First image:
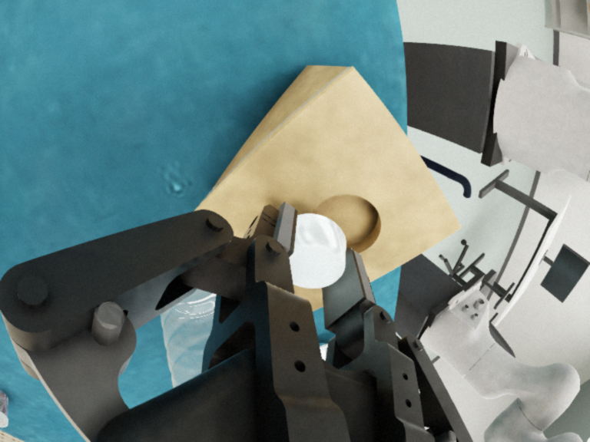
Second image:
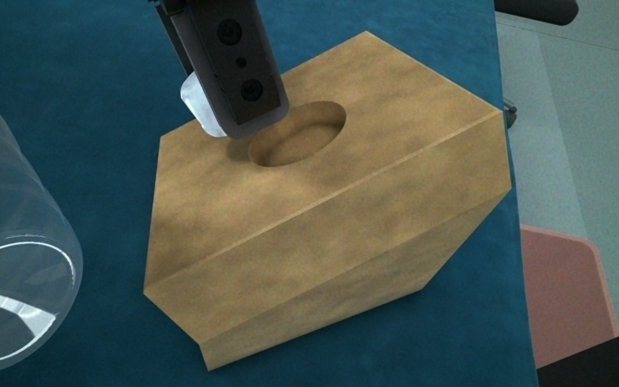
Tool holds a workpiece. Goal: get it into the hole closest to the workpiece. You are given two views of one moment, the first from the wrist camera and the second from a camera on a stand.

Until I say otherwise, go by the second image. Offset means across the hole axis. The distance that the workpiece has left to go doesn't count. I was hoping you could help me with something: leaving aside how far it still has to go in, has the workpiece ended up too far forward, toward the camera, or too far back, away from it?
back
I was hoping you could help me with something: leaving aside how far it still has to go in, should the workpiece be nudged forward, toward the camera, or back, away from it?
forward
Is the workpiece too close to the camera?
No.
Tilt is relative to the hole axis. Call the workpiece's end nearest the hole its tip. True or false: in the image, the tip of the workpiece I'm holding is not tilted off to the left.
True
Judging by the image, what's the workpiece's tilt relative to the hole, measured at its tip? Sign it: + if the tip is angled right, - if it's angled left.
5°
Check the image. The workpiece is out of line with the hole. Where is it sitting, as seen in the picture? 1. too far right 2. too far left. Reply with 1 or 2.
2
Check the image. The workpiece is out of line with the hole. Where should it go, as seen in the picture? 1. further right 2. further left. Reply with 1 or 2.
1
